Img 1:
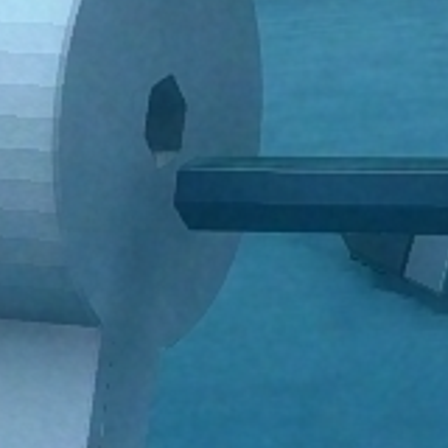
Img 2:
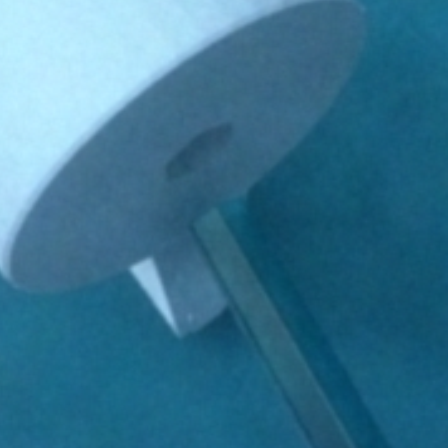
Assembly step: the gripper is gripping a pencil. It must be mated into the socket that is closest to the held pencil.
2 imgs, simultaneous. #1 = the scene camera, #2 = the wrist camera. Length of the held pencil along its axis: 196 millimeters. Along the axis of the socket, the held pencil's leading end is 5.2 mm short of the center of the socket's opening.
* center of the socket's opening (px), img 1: (165, 120)
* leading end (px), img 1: (192, 193)
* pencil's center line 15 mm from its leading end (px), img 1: (308, 194)
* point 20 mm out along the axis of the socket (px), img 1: (330, 131)
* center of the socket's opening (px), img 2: (199, 152)
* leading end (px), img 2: (215, 215)
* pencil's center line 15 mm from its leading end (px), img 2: (276, 321)
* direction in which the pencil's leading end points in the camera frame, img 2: [-0.50, -0.75, 0.44]
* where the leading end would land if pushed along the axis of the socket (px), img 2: (191, 183)
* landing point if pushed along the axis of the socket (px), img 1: (149, 189)
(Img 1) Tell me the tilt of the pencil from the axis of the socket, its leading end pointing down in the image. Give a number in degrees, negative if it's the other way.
+2.9
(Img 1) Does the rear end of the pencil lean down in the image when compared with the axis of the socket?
no
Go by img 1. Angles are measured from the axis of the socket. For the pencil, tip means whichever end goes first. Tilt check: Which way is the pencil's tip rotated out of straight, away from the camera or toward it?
The tip is rotated 7.5° away from the camera.
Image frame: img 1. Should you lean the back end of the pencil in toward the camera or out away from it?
away
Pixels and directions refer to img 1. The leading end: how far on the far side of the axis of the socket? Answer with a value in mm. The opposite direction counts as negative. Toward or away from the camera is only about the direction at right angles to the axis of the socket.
-3
